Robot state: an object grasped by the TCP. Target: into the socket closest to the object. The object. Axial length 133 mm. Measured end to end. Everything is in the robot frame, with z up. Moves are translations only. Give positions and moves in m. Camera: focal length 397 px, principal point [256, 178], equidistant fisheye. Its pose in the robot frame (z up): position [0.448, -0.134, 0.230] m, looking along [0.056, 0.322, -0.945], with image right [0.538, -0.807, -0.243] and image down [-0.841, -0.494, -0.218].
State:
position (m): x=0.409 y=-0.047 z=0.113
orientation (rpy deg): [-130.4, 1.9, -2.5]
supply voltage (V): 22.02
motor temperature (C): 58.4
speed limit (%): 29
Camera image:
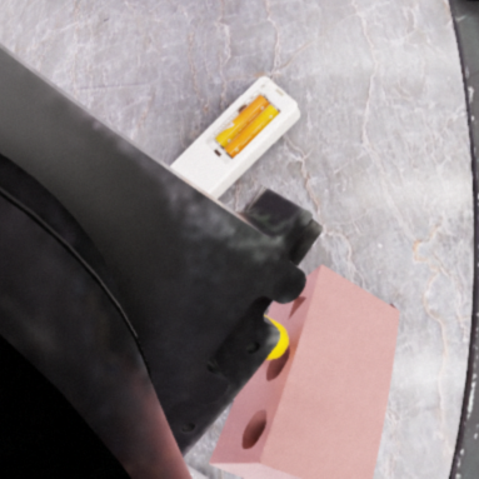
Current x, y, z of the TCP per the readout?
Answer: x=0.409 y=-0.047 z=0.113
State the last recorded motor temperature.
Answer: 58.4 C
